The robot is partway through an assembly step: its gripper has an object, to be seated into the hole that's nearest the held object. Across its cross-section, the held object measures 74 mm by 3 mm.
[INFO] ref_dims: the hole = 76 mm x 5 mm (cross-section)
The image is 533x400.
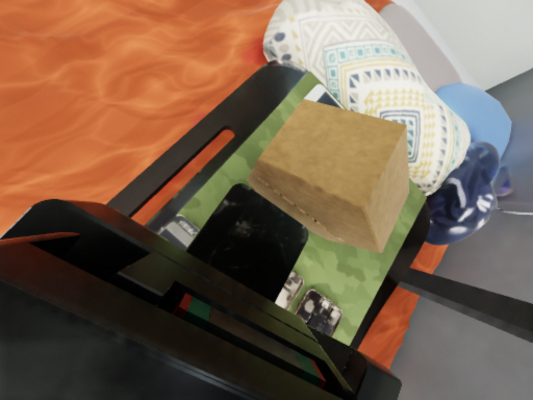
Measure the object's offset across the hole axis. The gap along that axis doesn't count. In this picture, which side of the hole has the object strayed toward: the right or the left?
It has strayed toward the left.

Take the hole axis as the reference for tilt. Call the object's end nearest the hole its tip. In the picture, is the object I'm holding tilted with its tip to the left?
Yes

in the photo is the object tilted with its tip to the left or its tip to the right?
left

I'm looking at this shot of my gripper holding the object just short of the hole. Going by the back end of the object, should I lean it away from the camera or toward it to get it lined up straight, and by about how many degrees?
Away from the camera, 2°

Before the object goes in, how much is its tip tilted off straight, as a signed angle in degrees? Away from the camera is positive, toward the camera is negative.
+2°

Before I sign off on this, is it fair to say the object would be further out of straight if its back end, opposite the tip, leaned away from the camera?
No
